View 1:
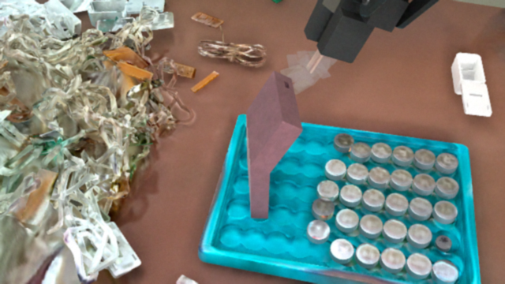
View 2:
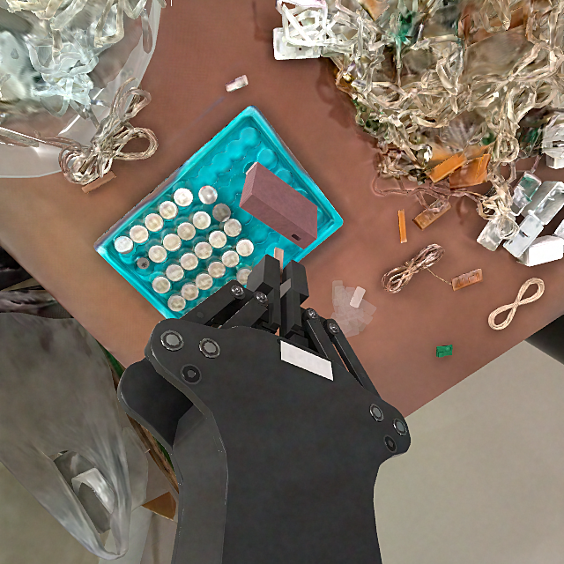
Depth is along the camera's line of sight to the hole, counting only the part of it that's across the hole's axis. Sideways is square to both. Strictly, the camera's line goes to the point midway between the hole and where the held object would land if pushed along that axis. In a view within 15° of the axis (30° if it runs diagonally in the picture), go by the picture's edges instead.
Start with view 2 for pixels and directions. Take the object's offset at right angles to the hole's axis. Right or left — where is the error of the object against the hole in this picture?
Left

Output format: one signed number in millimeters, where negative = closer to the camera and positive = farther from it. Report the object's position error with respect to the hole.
-5

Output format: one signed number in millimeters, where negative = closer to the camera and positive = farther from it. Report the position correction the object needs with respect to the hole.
5
